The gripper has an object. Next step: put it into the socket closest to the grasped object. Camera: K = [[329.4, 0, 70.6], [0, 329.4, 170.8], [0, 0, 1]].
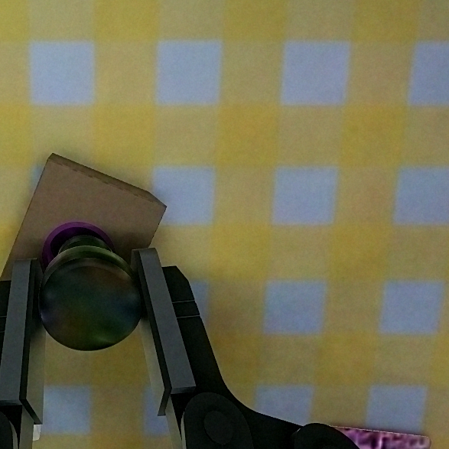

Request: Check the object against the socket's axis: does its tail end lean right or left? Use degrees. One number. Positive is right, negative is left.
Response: -1

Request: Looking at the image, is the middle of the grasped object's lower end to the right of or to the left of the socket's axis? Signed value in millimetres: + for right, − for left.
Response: 2.4

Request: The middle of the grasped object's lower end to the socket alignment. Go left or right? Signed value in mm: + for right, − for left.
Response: -2.4

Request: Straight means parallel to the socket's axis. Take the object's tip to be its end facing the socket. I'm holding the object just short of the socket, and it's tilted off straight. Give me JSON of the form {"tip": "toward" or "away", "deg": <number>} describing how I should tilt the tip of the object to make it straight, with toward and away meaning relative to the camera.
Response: {"tip": "away", "deg": 2}

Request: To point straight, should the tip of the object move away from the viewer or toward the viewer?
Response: away

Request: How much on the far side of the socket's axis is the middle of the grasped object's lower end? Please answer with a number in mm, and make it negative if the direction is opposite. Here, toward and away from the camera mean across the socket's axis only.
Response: 0.6

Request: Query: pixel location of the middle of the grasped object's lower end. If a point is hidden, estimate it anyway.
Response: (85, 261)

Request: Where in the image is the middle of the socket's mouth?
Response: (78, 256)

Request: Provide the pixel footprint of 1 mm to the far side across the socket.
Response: 2.6

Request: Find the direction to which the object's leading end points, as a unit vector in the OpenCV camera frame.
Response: [0.02, -0.17, 0.99]

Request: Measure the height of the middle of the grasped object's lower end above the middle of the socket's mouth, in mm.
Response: 3.2 mm

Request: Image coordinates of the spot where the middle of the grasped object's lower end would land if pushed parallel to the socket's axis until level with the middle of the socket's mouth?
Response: (85, 257)
